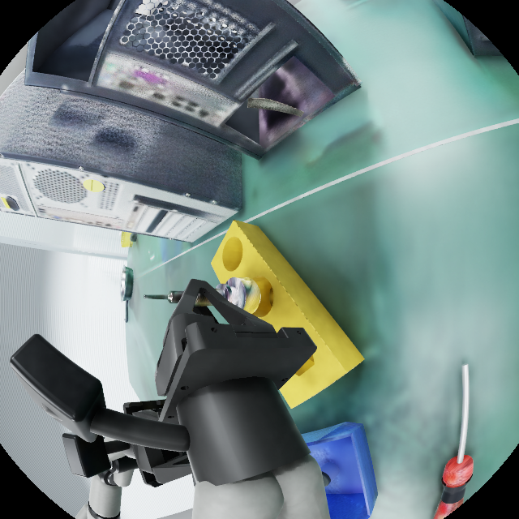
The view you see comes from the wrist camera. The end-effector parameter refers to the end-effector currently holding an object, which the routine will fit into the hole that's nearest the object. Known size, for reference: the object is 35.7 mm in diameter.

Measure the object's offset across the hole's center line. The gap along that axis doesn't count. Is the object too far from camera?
Yes
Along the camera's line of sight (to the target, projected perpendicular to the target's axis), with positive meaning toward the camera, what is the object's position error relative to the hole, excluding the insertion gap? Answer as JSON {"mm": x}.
{"mm": -3.9}
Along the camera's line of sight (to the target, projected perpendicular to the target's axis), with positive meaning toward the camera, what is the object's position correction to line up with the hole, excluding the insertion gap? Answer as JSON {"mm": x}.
{"mm": 3.9}
